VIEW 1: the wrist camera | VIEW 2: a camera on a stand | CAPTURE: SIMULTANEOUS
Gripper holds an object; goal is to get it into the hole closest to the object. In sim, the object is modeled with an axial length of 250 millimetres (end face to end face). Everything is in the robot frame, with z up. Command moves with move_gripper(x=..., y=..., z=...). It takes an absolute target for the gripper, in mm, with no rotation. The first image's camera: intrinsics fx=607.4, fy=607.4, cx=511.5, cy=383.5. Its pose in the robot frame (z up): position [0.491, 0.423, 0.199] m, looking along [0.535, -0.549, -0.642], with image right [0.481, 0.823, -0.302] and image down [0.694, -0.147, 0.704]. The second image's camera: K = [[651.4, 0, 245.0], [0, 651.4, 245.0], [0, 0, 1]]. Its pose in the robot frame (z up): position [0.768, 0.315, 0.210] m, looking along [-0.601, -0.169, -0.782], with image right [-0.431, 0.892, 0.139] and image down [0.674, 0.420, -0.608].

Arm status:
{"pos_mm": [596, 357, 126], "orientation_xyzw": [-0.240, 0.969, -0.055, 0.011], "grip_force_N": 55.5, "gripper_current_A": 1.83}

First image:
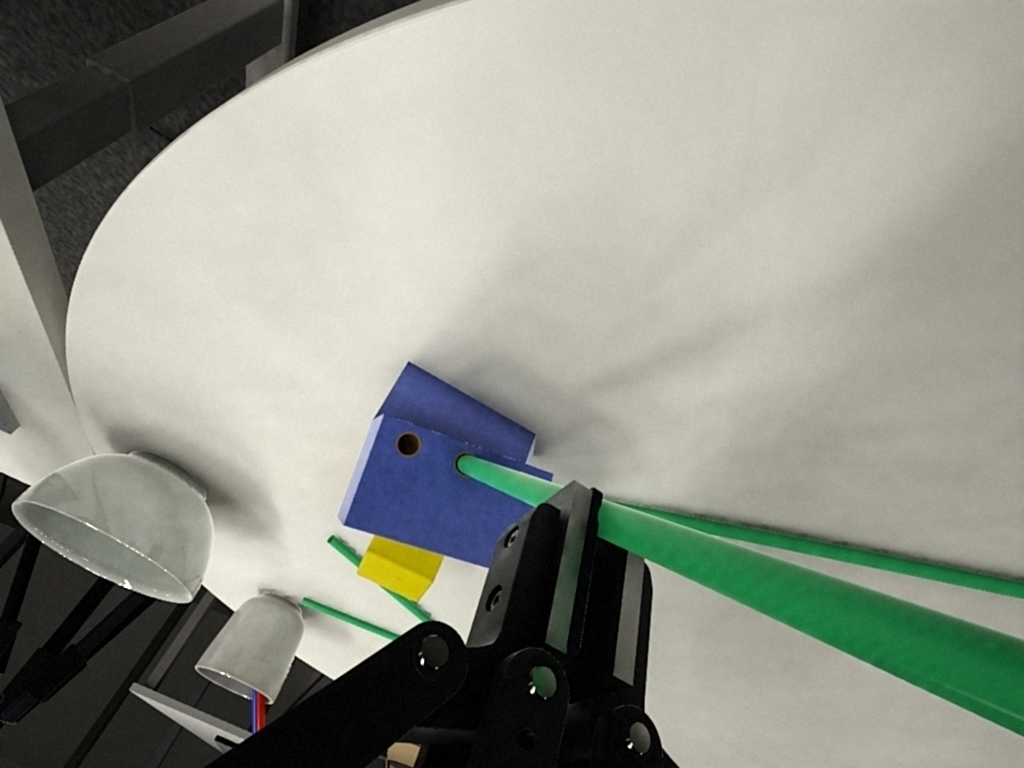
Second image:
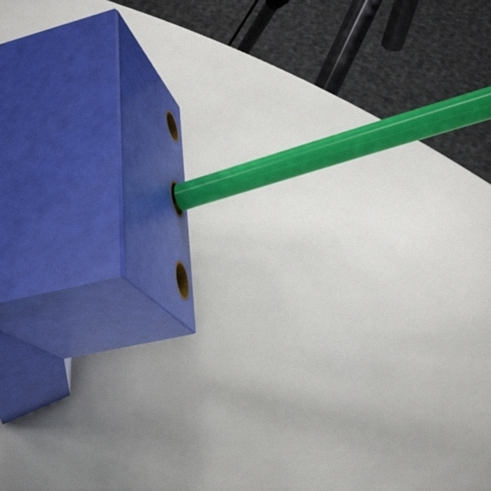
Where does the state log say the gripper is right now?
[596, 357, 126]

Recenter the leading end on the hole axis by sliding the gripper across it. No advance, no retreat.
move_gripper(x=596, y=357, z=126)

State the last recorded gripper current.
1.83 A
